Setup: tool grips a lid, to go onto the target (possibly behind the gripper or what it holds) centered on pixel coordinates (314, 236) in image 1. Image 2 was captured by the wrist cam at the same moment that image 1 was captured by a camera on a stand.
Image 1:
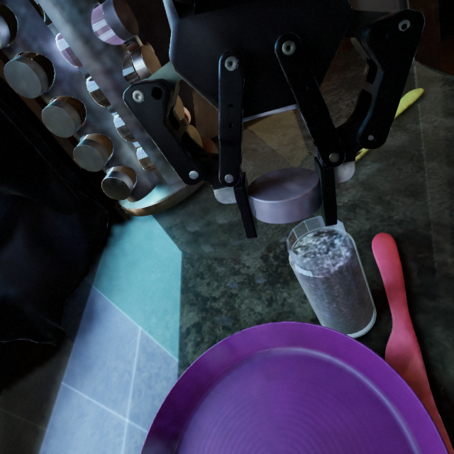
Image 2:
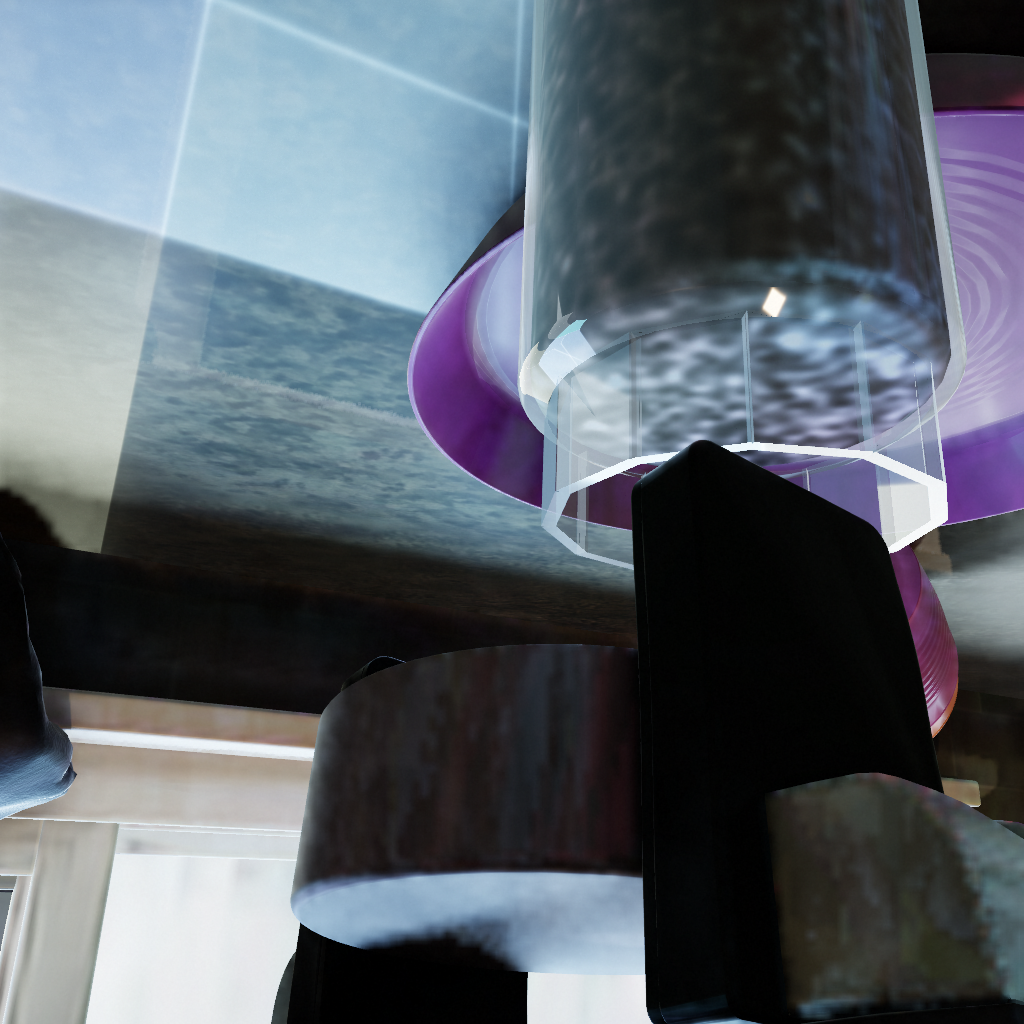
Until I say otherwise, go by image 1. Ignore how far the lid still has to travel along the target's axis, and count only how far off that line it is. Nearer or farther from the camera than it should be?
farther

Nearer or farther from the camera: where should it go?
nearer

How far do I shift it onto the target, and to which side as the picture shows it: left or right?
8.1 mm to the right

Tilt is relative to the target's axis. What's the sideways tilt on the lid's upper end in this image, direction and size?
Right, 12°

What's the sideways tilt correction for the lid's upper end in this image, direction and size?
Left, 12°

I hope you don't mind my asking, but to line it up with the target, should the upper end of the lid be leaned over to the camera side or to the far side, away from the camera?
Camera side

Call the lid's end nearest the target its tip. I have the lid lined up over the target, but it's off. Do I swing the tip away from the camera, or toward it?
Away from the camera.

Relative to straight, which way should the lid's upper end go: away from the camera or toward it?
Its upper end should go toward the camera.
